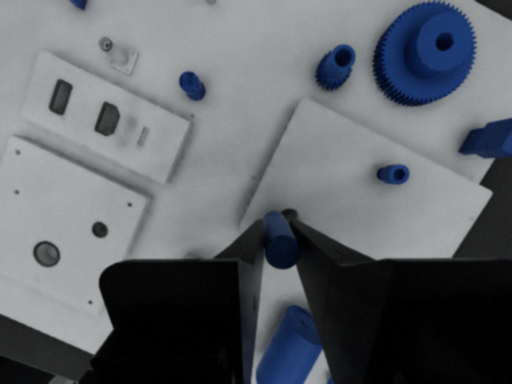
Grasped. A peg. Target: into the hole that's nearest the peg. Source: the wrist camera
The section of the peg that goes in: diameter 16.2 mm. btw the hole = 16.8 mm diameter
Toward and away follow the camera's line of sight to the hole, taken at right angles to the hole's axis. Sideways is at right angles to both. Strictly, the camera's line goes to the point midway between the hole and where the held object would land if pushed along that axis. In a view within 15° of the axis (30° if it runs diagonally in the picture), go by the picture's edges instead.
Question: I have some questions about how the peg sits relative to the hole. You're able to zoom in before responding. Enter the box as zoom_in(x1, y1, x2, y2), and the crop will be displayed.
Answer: zoom_in(230, 180, 330, 280)
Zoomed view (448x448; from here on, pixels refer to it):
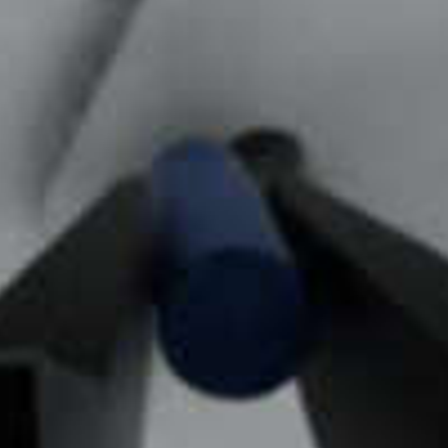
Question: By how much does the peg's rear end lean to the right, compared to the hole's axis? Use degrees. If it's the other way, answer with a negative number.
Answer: 1
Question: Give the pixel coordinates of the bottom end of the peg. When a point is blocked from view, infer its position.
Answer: [196, 185]
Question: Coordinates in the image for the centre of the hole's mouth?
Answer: [266, 179]
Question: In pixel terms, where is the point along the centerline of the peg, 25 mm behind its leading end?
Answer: [214, 239]
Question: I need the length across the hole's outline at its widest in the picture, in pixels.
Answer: 104
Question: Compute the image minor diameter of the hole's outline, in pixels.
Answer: 100
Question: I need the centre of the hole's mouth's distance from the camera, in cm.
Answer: 13.5 cm
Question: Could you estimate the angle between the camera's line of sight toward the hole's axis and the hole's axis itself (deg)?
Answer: 18
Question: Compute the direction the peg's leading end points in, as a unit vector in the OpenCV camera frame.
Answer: [0.00, -0.12, 0.99]
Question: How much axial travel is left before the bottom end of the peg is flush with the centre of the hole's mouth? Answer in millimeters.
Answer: 2 mm
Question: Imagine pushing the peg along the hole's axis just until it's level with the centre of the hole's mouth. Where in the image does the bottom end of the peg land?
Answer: [195, 181]
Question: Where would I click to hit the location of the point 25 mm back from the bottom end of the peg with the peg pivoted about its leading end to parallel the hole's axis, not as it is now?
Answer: [211, 238]
